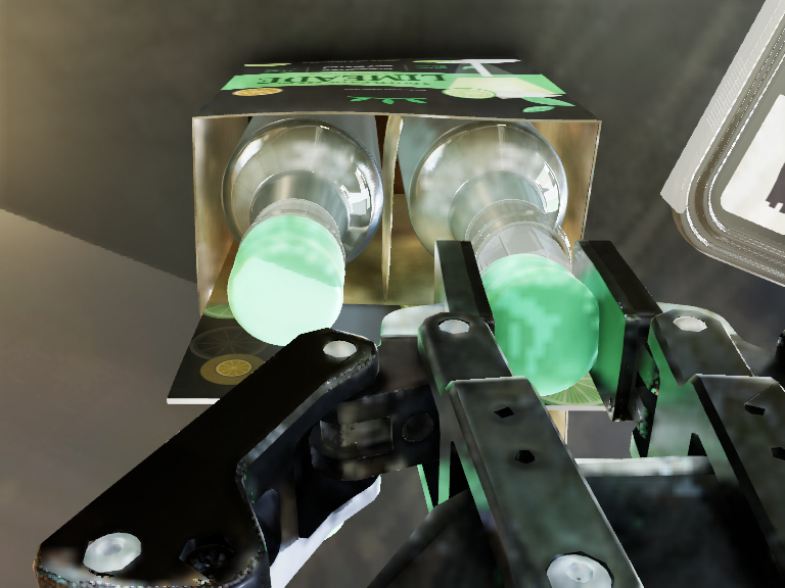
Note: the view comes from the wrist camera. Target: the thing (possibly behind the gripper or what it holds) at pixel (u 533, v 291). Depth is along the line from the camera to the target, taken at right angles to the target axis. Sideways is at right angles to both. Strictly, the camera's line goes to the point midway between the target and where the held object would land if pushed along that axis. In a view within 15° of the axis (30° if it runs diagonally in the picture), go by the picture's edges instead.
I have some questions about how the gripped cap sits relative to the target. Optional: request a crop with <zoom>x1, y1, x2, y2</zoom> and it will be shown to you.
<zoom>370, 180, 630, 440</zoom>
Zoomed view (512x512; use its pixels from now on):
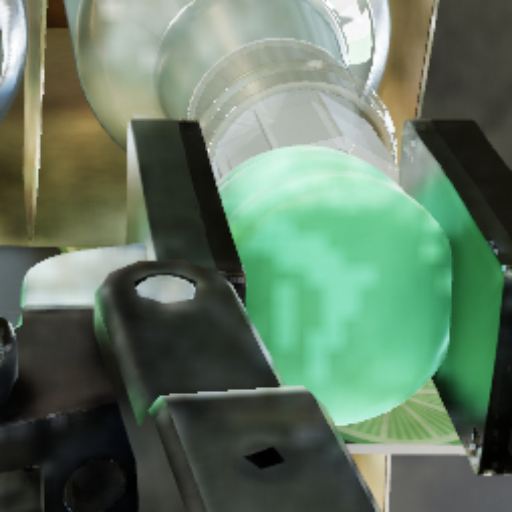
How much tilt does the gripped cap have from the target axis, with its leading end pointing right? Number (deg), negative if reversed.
-5
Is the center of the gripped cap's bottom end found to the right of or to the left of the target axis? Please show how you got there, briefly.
Leading end at (298, 259), target at (322, 219)
Gap along the axis ≈ 9.9 mm
Pushed straight on, it lands at (282, 221)
Its miss has a component of 36.8 px left
Scale that way ≈ 8.9 px/mm
Offset = 36.8 / 8.9 = 4.1 mm
Answer: left
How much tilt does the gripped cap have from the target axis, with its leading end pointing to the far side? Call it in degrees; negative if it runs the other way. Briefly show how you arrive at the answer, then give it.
Leading end at (298, 259)
10 mm back along its center line: (318, 284)
If it were straight, that would be at (317, 301)
The difference has a component of 15.1 px to the near side
At about 8.56 px/mm, that's 15.1 / 8.56 = 1.8 mm
Its rear end leans asin(1.8 / 10) = 10° that way, so its leading end points to the far side
Answer: 10
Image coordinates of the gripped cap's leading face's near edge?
(249, 157)
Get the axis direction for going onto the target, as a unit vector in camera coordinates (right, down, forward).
[-0.04, -0.42, 0.91]
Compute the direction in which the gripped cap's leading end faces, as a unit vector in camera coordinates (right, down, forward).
[-0.04, -0.23, 0.97]
